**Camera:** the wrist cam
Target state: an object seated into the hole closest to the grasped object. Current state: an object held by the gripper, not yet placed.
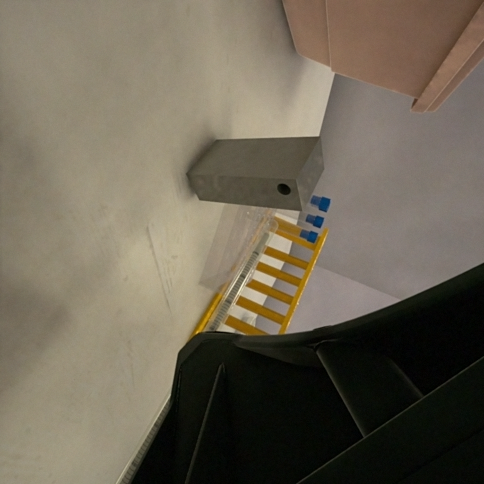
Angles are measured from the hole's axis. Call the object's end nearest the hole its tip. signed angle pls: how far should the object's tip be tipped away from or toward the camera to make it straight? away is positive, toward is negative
+9°
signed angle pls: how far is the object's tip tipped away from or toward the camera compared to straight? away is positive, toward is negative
-9°
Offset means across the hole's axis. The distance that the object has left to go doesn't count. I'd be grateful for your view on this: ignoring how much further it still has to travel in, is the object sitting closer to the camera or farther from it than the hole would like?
closer
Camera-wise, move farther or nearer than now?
Farther
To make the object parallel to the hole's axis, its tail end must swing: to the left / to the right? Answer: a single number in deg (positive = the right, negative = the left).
0
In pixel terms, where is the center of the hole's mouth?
[283, 189]
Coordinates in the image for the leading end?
[274, 221]
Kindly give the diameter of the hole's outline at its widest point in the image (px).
15 px
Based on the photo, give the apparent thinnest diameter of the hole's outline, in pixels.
11 px
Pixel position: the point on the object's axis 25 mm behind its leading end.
[250, 263]
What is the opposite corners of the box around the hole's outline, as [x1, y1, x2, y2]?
[276, 183, 290, 195]
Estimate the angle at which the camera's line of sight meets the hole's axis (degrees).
46°
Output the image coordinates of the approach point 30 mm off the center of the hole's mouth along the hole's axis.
[261, 227]
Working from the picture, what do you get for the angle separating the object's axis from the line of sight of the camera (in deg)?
61°
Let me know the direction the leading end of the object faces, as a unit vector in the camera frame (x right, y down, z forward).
[0.48, -0.79, 0.38]
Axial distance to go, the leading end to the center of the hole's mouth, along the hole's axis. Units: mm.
28 mm
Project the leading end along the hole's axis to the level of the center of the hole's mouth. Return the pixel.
[294, 185]
